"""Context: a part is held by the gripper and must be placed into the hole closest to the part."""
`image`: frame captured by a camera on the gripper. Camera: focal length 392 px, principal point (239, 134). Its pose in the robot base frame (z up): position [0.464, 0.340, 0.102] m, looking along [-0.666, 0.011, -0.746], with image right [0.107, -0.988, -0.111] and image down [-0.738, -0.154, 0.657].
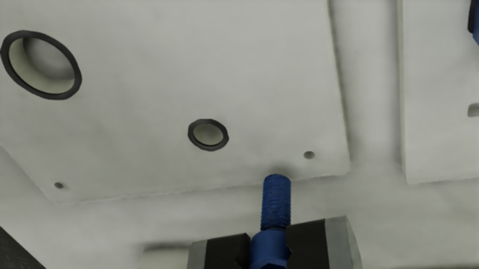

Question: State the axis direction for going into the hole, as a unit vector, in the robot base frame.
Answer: [0.00, 0.00, -1.00]
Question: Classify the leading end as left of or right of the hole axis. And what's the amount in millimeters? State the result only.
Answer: right, 22.4 mm
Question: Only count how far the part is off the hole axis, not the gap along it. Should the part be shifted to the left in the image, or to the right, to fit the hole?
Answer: It should be shifted to the left.
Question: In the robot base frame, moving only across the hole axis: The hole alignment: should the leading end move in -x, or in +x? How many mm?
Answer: +x, 7.9 mm
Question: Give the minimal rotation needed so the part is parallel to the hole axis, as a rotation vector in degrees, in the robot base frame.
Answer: [-1, 4, 0]
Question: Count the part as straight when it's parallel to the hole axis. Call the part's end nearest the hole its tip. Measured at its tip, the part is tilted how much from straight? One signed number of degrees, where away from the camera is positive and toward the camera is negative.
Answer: -3.5°
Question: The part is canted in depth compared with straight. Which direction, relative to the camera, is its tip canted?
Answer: Toward the camera
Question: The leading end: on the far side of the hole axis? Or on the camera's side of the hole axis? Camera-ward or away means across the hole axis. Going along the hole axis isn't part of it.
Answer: far side
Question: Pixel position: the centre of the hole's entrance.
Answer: (208, 135)
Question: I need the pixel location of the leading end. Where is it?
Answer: (277, 181)
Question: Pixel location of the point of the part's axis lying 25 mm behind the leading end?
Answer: (274, 259)
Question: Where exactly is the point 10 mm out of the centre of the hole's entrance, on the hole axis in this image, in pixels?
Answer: (201, 158)
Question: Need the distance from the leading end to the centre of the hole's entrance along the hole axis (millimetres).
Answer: 6.9 mm
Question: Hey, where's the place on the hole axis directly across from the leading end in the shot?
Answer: (203, 151)
